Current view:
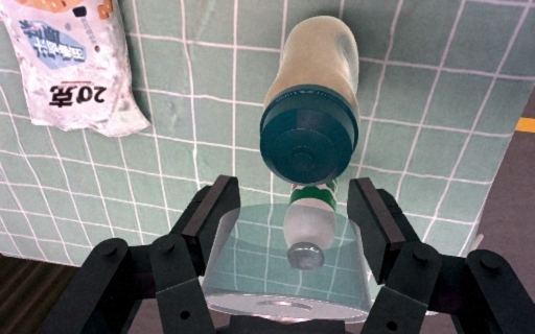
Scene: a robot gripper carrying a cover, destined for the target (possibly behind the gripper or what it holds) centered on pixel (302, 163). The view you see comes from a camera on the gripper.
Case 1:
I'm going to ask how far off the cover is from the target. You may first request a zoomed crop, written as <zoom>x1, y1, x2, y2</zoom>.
<zoom>180, 94, 420, 334</zoom>
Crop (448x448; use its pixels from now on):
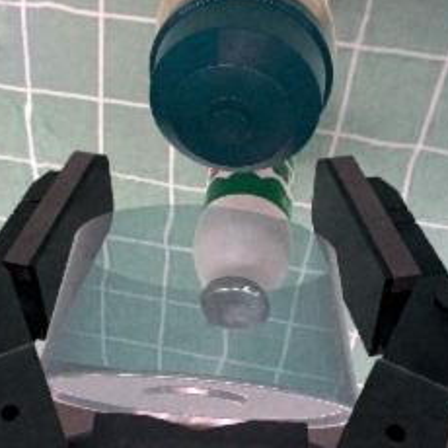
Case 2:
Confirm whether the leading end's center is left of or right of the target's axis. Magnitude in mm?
0 mm
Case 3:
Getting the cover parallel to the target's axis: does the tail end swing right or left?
Left
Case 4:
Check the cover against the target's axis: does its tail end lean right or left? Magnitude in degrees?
7° right
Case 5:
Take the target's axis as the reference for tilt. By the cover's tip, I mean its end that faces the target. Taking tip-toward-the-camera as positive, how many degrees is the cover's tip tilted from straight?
25 degrees
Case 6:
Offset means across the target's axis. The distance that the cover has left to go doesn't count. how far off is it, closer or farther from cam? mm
closer, 2 mm
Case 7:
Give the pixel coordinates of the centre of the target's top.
[229, 128]
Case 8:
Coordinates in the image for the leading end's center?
[203, 255]
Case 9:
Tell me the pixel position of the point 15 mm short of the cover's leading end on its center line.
[198, 337]
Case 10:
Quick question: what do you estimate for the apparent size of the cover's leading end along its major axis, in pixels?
263
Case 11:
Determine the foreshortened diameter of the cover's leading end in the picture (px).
87
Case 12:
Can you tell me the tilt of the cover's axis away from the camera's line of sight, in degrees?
71
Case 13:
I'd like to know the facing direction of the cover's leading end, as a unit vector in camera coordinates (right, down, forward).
[0.09, -0.88, 0.47]
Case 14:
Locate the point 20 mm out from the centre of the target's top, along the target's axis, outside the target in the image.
[219, 182]
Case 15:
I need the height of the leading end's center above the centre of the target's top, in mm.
43
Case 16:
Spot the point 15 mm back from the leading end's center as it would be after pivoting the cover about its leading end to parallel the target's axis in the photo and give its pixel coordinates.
[191, 319]
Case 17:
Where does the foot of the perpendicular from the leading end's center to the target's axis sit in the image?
[204, 261]
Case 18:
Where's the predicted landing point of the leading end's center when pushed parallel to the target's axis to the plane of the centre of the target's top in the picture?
[227, 123]
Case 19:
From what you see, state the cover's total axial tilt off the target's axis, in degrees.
26
